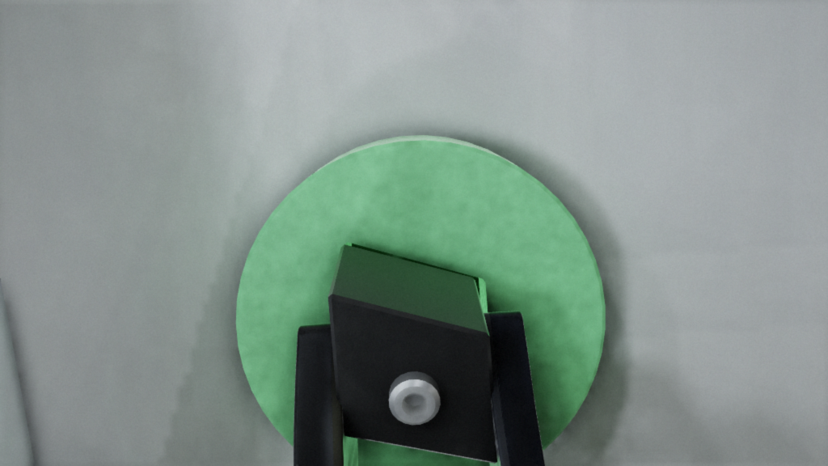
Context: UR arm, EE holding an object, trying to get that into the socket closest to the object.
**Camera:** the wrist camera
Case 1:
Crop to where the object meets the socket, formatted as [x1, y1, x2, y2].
[320, 156, 630, 466]
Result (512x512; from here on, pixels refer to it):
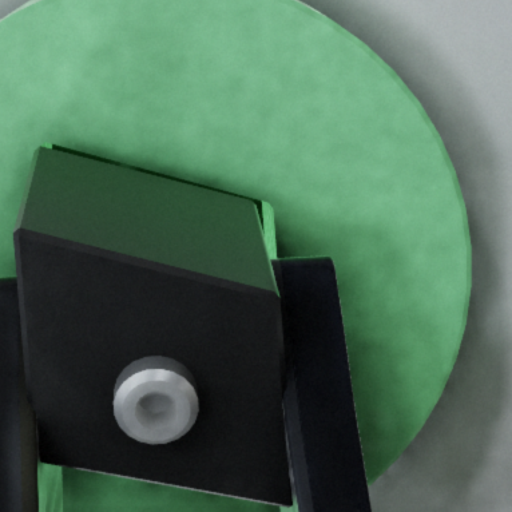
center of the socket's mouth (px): (166, 282)
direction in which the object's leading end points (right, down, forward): [-0.01, -0.30, 0.95]
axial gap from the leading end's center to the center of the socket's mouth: 2.6 mm
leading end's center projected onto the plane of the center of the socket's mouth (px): (156, 261)
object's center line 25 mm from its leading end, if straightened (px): (158, 347)
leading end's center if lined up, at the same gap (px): (167, 289)

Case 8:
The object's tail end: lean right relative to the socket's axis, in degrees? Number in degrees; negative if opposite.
0

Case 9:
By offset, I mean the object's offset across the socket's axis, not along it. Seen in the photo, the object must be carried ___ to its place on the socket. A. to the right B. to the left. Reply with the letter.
A

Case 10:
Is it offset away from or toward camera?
Toward

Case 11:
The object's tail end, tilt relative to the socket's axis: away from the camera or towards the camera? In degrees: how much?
away, 7 deg

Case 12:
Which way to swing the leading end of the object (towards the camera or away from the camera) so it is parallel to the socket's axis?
away
